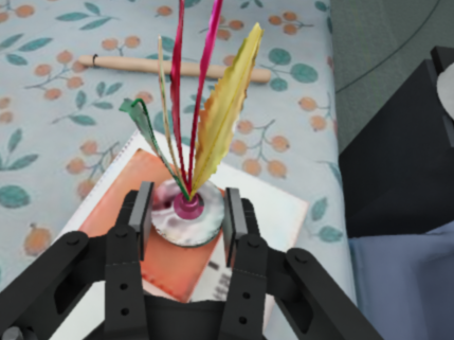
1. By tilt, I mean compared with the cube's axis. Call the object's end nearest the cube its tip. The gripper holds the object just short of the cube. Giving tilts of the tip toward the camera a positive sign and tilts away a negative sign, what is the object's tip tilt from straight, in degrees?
+4°

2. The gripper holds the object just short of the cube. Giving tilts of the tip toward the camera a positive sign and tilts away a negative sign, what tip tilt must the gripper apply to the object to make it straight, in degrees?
-4°

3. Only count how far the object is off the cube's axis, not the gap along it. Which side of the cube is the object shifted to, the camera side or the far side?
The camera side, 2 mm.

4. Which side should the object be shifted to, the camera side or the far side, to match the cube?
The far side, 2 mm.

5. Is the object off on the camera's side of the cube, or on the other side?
the camera's side

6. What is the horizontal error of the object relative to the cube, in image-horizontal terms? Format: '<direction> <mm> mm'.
right 17 mm

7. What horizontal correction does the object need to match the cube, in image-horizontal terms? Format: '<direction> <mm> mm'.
left 17 mm
